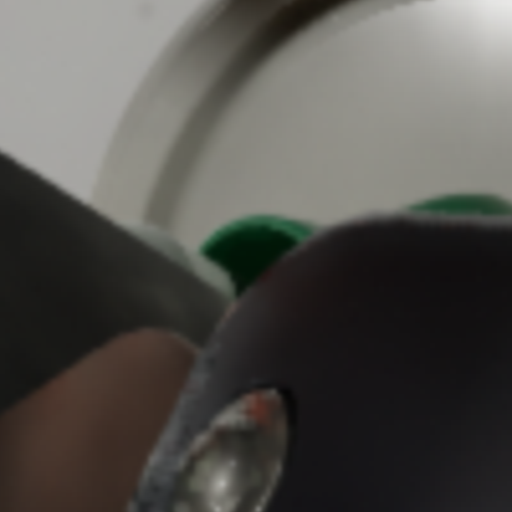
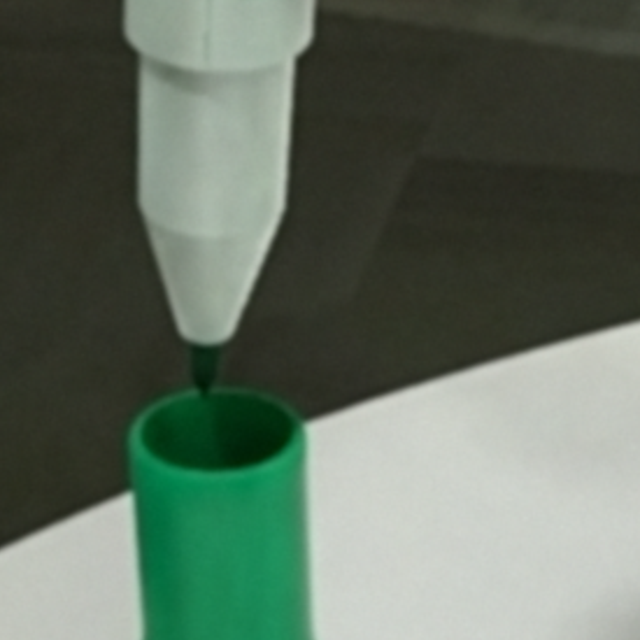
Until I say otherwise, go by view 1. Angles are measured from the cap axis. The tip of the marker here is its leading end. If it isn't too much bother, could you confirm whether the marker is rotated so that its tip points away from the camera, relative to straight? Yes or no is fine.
No

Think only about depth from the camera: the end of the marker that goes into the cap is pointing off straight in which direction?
Toward the camera

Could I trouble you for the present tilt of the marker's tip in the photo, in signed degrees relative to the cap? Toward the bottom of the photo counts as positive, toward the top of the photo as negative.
-4.6°

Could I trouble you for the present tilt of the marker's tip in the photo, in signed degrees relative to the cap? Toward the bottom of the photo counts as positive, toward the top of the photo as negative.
-4.6°

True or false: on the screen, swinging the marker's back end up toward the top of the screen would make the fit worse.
False

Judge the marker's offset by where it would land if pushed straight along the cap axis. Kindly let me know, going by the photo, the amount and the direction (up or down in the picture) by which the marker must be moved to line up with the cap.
Down, 0.8 mm

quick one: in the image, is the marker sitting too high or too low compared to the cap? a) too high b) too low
a

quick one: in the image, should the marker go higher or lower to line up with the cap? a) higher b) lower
b
